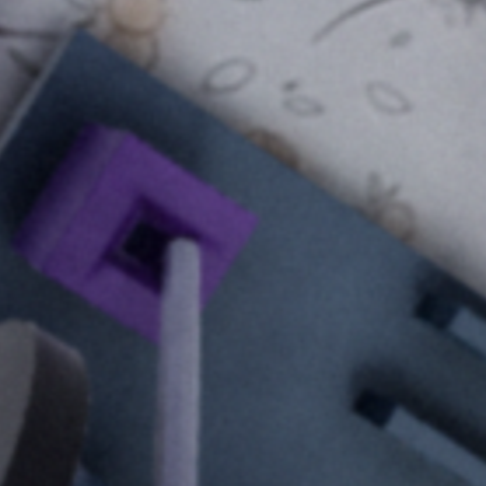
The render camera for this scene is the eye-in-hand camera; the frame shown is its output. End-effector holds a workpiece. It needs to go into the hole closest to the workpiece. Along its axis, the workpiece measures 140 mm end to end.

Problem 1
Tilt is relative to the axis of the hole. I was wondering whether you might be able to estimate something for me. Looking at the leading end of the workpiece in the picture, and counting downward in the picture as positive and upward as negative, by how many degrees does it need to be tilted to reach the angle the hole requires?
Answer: +20°

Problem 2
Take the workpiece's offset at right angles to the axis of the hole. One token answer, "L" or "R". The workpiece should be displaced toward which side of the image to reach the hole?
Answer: L

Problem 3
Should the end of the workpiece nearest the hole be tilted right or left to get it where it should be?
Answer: left

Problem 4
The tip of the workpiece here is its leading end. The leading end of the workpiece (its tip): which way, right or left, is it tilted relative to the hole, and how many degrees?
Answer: Right, 13°
